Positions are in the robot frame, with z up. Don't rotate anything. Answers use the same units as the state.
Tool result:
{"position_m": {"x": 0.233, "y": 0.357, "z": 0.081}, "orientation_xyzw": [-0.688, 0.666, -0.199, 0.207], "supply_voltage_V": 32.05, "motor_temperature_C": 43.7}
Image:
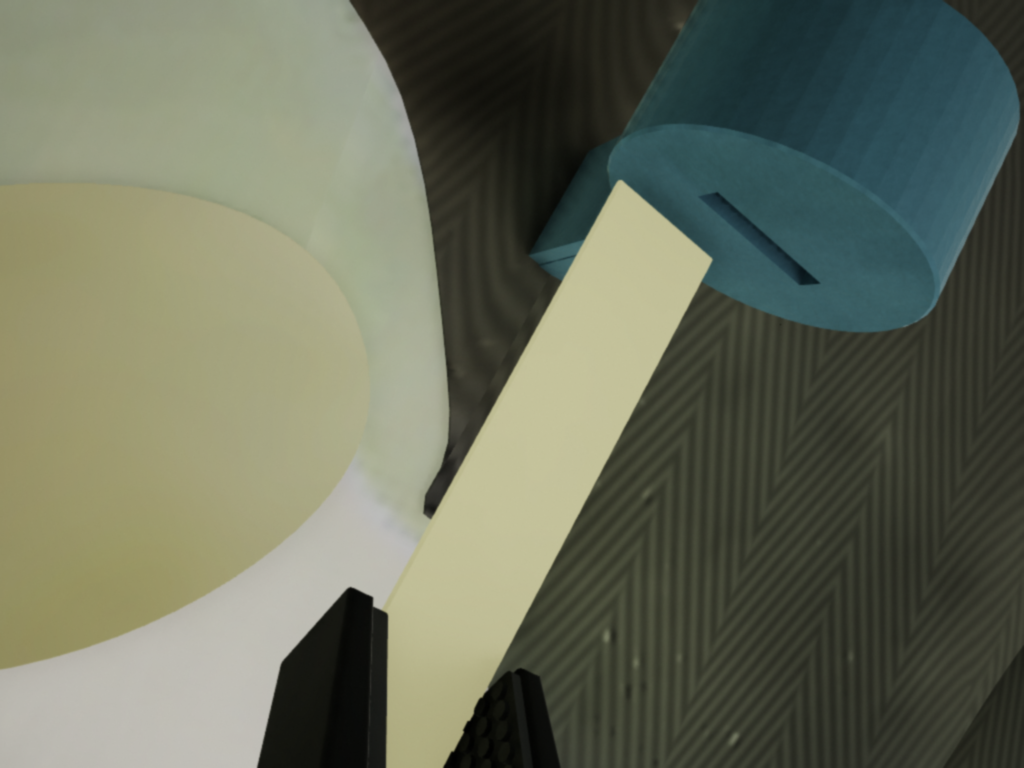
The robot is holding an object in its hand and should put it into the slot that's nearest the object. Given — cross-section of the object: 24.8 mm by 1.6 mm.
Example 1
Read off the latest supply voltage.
32.05 V

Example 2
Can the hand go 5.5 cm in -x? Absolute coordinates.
{"x": 0.178, "y": 0.357, "z": 0.081}
